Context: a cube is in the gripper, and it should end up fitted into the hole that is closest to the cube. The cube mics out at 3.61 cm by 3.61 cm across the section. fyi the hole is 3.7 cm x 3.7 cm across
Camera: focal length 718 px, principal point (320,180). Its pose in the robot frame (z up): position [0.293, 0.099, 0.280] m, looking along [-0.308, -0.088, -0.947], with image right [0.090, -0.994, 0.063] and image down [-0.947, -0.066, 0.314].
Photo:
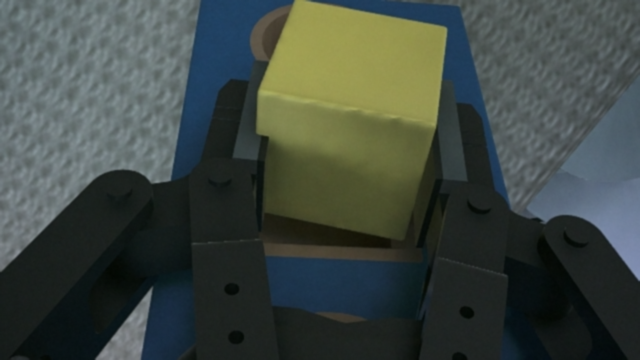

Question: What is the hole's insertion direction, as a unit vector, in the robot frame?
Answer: [-0.87, -0.01, -0.49]
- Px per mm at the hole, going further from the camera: 3.0

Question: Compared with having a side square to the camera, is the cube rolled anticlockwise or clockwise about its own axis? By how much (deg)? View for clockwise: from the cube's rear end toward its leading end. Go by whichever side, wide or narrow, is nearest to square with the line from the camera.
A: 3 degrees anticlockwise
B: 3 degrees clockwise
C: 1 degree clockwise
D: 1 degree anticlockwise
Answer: B
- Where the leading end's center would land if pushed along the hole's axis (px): (339,180)

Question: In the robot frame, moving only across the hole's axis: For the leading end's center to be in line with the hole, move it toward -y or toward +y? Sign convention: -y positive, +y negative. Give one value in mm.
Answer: -3.2
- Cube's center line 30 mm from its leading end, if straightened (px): (356,81)

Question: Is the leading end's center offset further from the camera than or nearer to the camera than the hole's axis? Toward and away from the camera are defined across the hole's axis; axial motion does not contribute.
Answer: Further

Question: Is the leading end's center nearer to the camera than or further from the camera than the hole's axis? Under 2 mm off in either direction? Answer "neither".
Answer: Further
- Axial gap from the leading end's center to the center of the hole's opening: 2.6 mm
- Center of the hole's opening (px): (326,186)
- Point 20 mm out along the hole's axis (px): (335,129)

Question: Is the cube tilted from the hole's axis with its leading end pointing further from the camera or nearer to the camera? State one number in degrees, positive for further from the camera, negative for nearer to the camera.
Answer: -2

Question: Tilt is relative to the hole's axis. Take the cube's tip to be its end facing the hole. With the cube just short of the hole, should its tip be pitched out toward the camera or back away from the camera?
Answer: Back away from the camera

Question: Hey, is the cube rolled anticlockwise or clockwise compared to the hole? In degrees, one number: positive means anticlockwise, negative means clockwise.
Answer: -12
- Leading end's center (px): (340,173)
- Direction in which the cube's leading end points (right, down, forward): [-0.09, 0.69, 0.72]
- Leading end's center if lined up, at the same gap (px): (327,179)

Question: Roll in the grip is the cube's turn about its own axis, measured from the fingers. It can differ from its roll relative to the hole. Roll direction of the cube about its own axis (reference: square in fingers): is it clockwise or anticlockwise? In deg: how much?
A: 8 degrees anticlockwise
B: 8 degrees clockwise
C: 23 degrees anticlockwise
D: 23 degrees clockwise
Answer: B
